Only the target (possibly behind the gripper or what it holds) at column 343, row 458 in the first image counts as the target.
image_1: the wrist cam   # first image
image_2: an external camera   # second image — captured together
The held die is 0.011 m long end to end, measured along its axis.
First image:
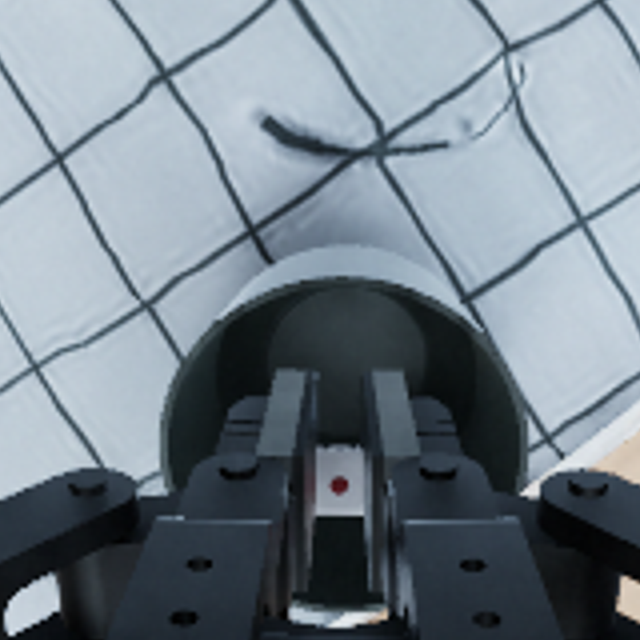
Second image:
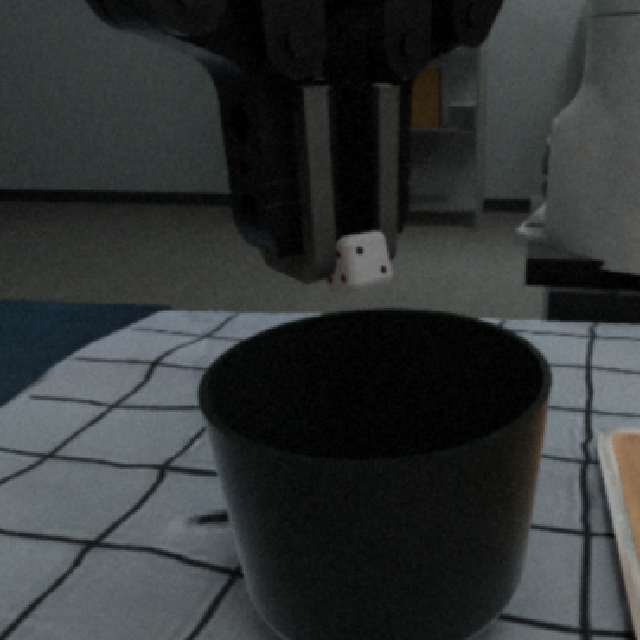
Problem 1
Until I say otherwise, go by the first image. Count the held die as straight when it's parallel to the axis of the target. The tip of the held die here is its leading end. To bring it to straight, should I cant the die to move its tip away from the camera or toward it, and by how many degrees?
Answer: Tip toward the camera, 15°

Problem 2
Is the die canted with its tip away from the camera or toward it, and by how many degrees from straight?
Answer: Tip away from the camera, 15°

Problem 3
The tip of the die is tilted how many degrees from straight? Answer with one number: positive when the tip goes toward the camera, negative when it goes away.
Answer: -15°

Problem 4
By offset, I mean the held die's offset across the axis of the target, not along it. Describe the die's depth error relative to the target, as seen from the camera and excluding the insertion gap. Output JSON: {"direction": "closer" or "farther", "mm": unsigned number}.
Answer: {"direction": "closer", "mm": 4.3}
